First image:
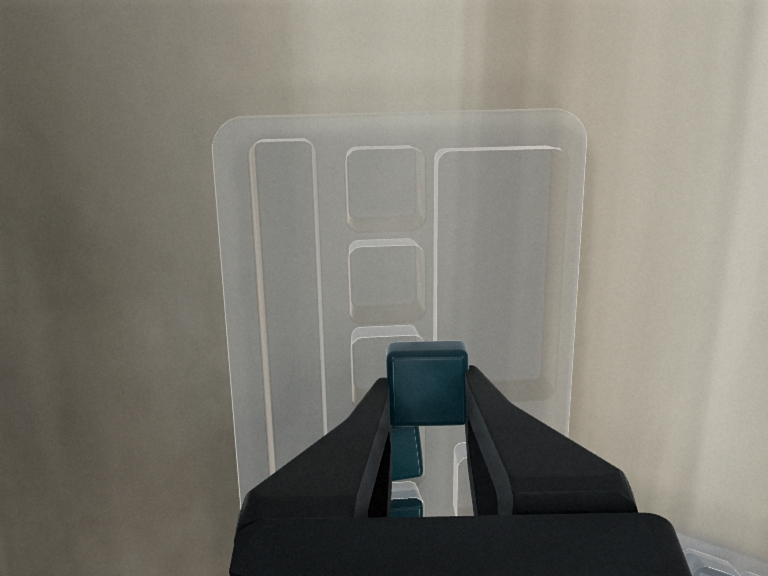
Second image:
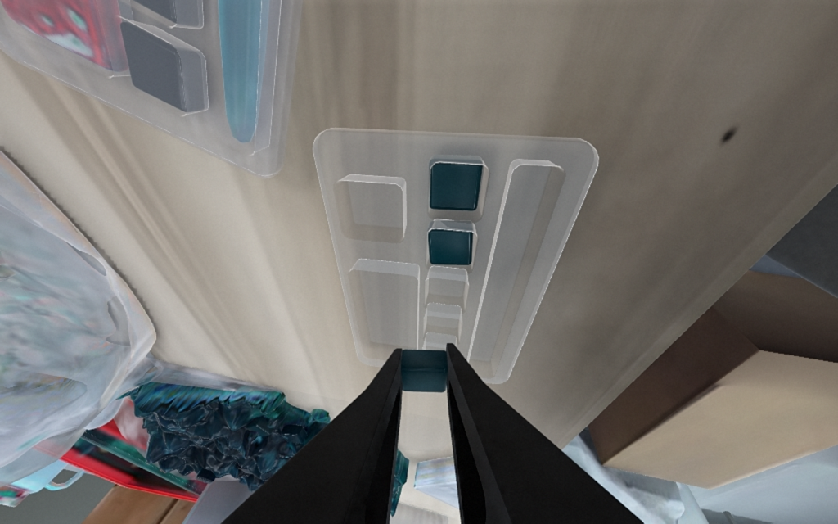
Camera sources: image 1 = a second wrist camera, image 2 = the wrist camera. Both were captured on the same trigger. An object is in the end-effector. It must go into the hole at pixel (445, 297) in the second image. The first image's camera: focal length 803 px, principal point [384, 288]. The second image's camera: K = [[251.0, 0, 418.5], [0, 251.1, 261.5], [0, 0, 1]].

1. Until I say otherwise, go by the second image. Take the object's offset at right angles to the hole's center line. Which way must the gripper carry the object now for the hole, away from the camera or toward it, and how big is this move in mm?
Toward the camera, 12.3 mm.
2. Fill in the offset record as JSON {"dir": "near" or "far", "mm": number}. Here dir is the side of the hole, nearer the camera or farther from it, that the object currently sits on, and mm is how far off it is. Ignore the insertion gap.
{"dir": "far", "mm": 12.3}
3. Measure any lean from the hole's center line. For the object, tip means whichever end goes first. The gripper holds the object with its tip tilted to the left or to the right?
The tip is tilted to the left.
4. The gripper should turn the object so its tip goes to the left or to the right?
So the tip goes to the right.
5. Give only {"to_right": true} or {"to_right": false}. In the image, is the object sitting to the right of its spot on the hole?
{"to_right": false}
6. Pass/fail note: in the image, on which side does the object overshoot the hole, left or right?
Left
